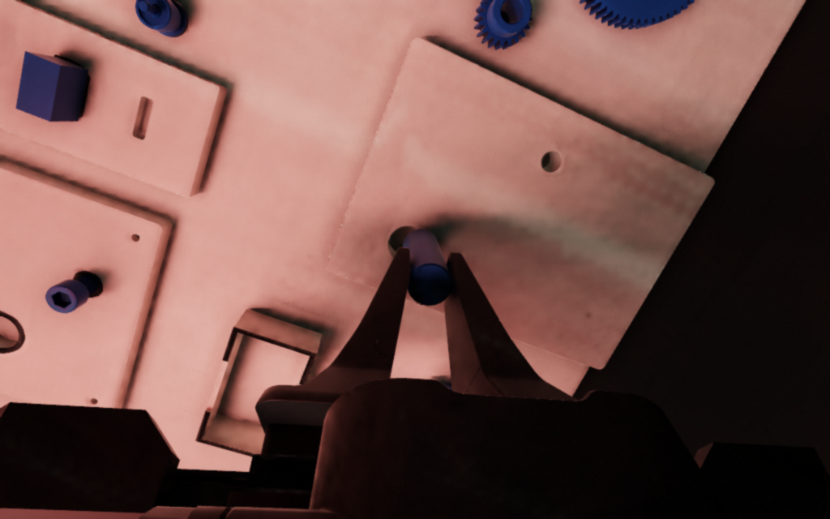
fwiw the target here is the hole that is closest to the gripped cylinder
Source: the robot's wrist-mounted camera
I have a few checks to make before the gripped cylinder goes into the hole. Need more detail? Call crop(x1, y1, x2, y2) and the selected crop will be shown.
crop(350, 210, 460, 320)
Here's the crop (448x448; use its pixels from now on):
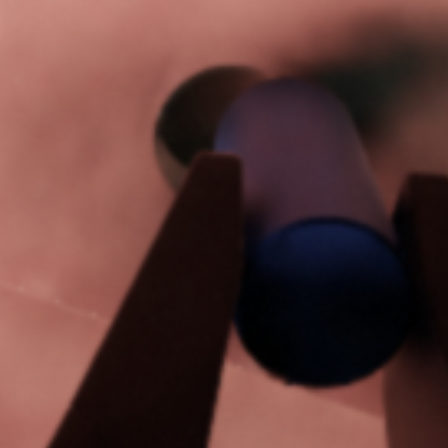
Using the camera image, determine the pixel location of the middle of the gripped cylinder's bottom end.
(285, 144)
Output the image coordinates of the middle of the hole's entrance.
(232, 141)
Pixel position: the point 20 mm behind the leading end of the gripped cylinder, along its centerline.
(299, 199)
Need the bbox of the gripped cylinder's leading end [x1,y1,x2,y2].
[214, 75, 356, 211]
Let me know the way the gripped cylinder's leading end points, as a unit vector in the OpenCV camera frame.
[-0.06, -0.31, 0.95]
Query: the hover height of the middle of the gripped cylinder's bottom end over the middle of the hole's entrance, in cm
0.15 cm
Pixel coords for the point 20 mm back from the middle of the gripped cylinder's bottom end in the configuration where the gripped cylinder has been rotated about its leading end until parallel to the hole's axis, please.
(301, 198)
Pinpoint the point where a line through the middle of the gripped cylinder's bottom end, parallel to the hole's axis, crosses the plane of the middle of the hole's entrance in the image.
(284, 140)
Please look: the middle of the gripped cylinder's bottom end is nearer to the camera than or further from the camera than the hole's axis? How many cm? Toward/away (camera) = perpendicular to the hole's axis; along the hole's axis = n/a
Further, 0.14 cm
